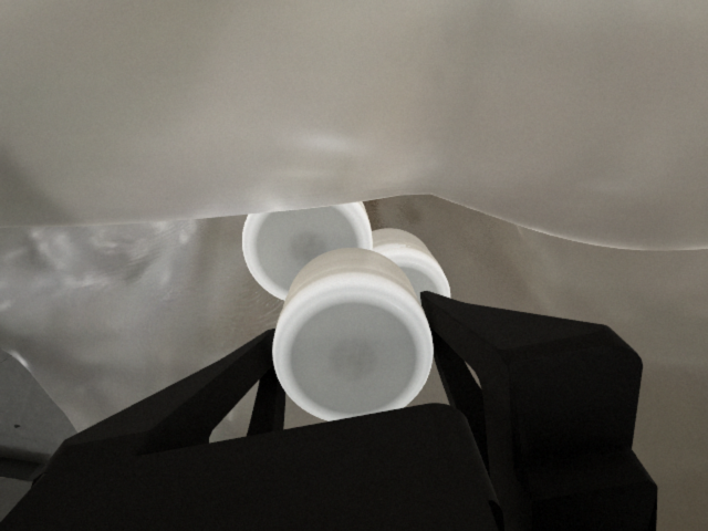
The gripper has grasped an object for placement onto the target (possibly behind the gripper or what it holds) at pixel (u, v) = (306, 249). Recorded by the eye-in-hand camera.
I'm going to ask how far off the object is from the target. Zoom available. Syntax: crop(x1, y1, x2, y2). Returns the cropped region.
crop(170, 110, 510, 450)
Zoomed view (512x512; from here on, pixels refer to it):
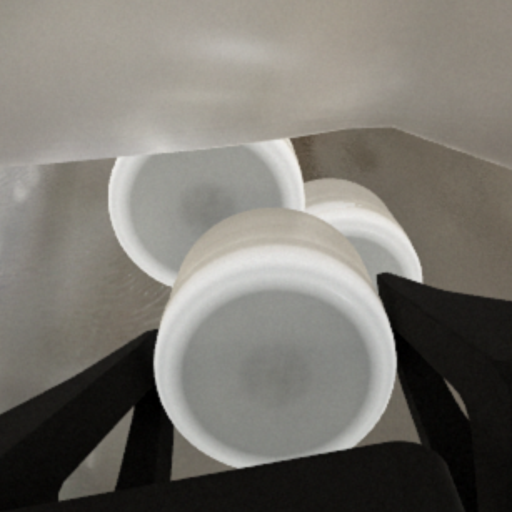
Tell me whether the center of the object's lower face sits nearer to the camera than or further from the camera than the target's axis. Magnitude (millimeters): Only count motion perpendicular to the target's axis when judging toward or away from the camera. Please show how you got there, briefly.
Leading end at [272, 301], target at [205, 210]
Gap along the axis ≈ 3.0 mm
Pushed straight on, it lands at [272, 296]
Its miss has a component of 83.8 px further from the camera
Scale that way ≈ 3.39 px/mm
Offset = 83.8 / 3.39 = 24.7 mm
Final answer: Further, 24.7 mm
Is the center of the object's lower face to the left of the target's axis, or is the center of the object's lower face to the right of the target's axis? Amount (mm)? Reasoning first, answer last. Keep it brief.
Leading end at [272, 301], target at [205, 210]
Gap along the axis ≈ 3.0 mm
Pushed straight on, it lands at [272, 296]
Its miss has a component of 70.6 px to the right
Scale that way ≈ 3.71 px/mm
Offset = 70.6 / 3.71 = 19.0 mm
Final answer: Right, 19.0 mm
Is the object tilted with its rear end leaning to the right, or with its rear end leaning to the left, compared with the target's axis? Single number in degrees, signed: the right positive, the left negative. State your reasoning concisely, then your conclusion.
Leading end at [272, 301]
30 mm back along its center line: [275, 355]
If it were straight, that would be at [277, 363]
The difference has a component of 2.9 px to the left
At about 4.41 px/mm, that's 2.9 / 4.41 = 0.7 mm
Its rear end leans asin(0.7 / 30) = 1° that way, so its leading end points to the right
Final answer: -1
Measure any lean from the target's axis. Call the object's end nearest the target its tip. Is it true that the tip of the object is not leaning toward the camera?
Yes
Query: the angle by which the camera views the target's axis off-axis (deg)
19°
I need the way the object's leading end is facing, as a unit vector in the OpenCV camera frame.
[-0.03, -0.29, 0.96]
